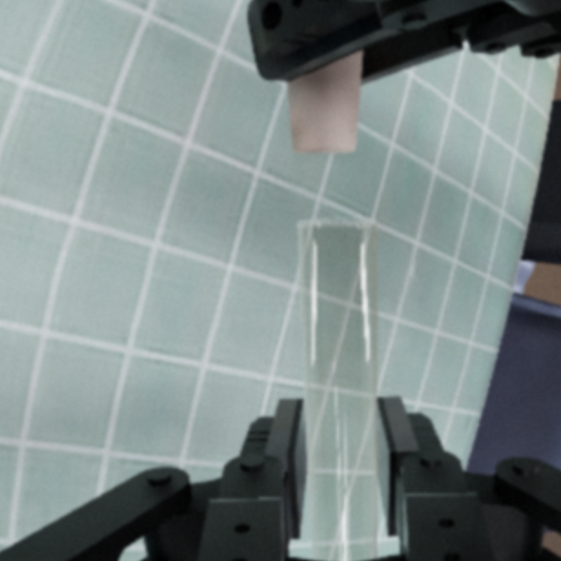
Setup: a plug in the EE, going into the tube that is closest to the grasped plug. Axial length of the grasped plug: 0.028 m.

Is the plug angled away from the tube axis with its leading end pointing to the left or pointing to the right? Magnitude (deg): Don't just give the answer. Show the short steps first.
Leading end at x=324, y=151
20 mm back along its center line: x=323, y=72
If it were straight, that would be at x=322, y=72
The difference has a component of 0.9 px to the right
At about 4.08 px/mm, that's 0.9 / 4.08 = 0.2 mm
Its tail end leans asin(0.2 / 20) = 1° that way, so its leading end points to the left
So: left, 1°
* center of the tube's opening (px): x=337, y=220
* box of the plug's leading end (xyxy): [292, 149, 356, 153]
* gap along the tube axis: 17.0 mm
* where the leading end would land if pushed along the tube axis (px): x=325, y=220
